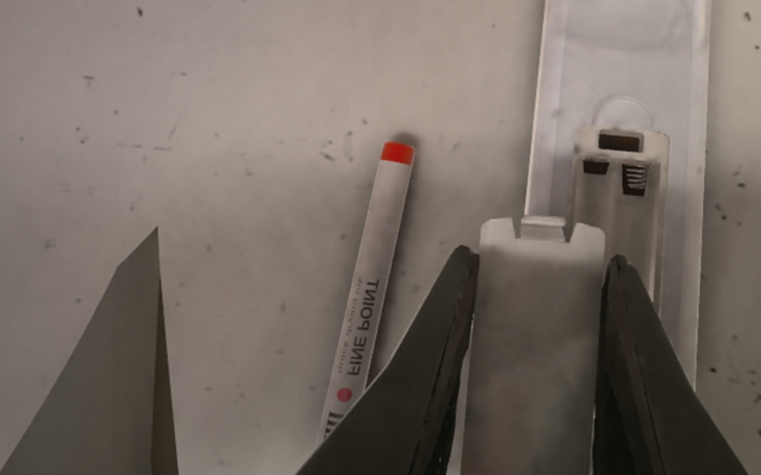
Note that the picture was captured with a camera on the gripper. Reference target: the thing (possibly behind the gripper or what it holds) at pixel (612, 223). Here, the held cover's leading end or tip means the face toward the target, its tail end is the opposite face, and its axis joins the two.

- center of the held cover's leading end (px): (541, 225)
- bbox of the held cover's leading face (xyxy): [520, 218, 562, 232]
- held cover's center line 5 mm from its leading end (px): (542, 227)
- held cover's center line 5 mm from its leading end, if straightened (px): (541, 225)
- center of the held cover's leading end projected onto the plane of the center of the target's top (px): (541, 224)
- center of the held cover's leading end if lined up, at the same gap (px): (627, 224)

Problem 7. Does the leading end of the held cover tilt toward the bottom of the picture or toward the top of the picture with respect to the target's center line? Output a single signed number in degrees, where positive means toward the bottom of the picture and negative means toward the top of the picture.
-4

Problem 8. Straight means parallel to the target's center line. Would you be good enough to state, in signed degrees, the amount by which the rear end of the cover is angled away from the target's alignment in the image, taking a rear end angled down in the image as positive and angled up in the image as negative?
+4°

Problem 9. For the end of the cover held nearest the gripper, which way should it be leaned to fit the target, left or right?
left
